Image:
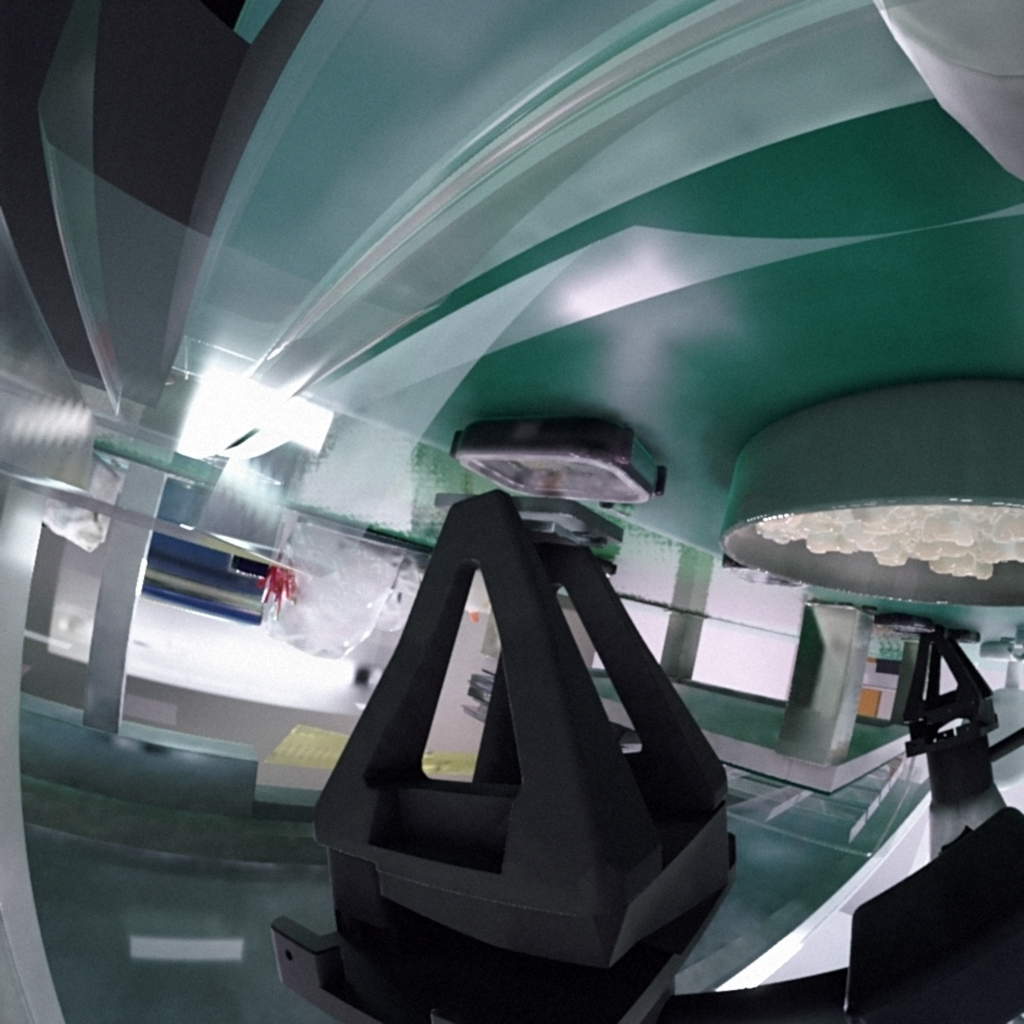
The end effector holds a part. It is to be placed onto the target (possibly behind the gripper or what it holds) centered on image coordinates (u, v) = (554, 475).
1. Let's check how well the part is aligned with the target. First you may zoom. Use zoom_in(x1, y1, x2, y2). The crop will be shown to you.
zoom_in(270, 230, 690, 650)
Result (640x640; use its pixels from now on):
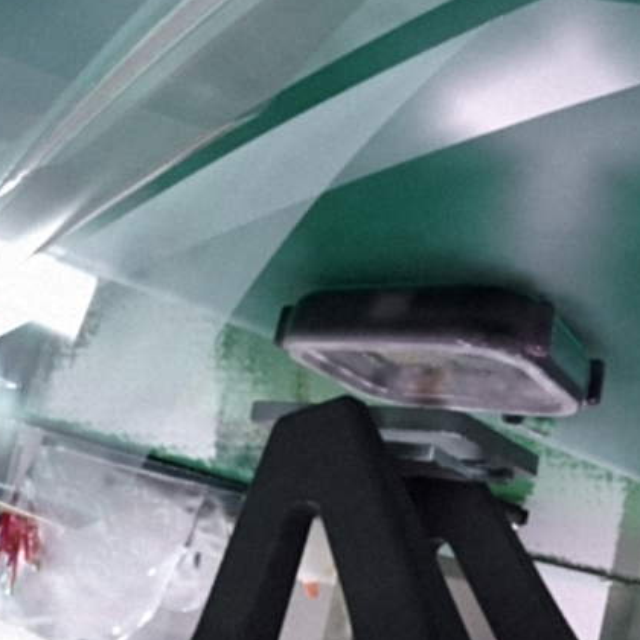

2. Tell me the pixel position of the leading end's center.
(397, 429)

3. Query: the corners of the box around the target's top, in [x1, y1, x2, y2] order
[304, 341, 564, 404]

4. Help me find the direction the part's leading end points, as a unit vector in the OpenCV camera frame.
[0.19, -0.97, 0.18]

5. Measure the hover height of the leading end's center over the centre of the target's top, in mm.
11

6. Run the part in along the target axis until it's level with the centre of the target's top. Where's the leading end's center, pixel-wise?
(410, 364)

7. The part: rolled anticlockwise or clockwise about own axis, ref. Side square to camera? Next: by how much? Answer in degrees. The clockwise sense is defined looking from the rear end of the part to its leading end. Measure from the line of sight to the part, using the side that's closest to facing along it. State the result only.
34 degrees anticlockwise

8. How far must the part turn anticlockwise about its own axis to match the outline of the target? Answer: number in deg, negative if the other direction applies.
-1

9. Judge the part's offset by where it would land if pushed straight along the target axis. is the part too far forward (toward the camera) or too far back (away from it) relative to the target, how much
too far forward, 3 mm

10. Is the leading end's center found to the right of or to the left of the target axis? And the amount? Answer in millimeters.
4 mm left

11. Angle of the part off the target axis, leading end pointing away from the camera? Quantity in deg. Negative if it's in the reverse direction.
0

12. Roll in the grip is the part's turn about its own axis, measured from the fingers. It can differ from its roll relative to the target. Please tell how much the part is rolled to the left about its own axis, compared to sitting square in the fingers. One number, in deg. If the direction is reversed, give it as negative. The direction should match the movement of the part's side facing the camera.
-1
